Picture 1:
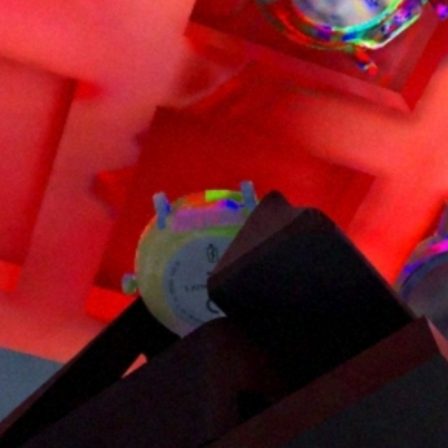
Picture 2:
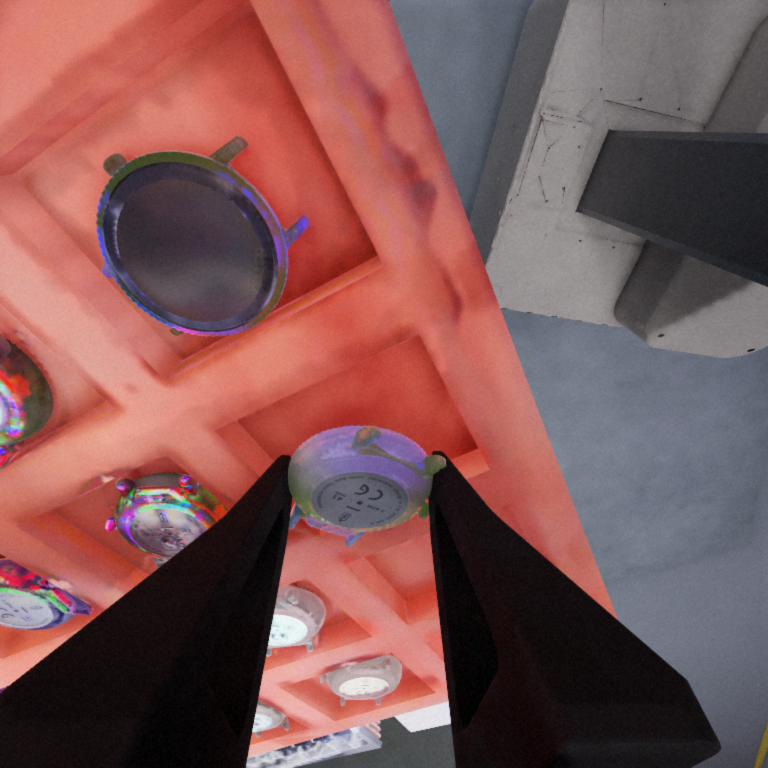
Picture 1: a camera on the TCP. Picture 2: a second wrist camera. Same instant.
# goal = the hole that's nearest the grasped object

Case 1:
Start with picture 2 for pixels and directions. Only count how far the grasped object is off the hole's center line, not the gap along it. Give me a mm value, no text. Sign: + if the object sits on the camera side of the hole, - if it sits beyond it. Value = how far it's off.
-0.9
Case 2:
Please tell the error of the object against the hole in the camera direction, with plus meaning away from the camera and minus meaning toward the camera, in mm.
+0.9 mm
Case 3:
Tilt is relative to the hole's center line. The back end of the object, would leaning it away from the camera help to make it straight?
No
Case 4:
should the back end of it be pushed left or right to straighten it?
right
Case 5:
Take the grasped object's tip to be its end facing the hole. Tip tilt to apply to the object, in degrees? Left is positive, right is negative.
+2°
